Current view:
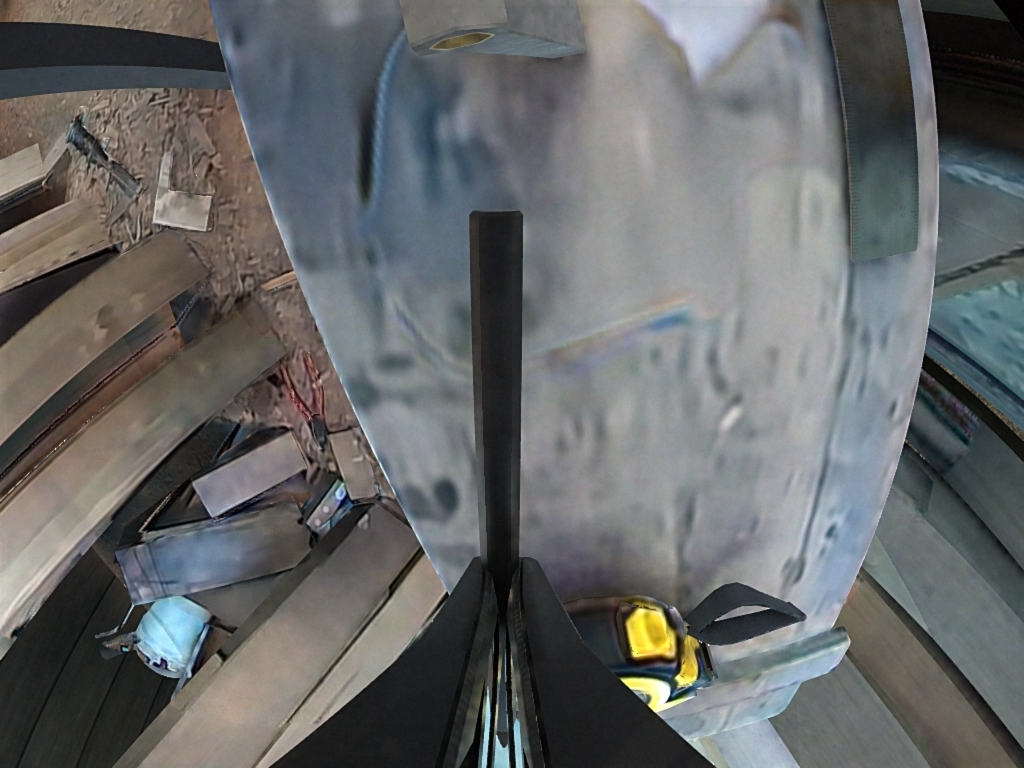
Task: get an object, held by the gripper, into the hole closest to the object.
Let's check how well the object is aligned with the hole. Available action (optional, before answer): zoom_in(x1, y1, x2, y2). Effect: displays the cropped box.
zoom_in(370, 0, 870, 500)
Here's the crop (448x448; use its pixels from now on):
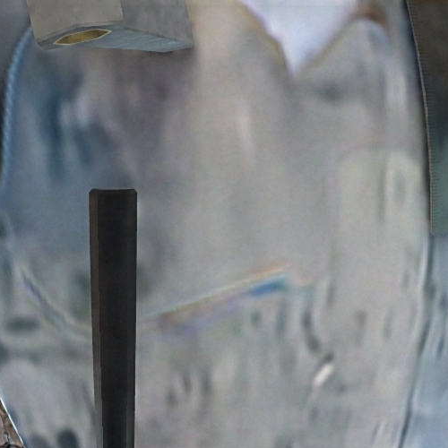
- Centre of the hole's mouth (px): (82, 37)
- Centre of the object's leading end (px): (113, 188)
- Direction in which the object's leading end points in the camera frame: [0.00, -0.91, -0.41]
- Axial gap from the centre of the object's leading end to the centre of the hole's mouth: 25 mm
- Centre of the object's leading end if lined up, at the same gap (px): (113, 183)
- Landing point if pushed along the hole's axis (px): (79, 30)

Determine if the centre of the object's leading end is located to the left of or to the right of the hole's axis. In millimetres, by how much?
0 mm

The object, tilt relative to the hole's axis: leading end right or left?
Right

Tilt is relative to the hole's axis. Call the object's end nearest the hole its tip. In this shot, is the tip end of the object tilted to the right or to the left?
It's tilted to the right.

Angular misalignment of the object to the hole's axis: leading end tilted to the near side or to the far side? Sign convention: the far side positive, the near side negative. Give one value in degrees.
5

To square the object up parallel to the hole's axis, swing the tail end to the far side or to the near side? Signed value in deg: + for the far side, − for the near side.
5

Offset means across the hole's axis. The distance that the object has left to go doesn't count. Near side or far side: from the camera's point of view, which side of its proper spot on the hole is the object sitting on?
Near side

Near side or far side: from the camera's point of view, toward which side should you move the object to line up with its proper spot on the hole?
Far side
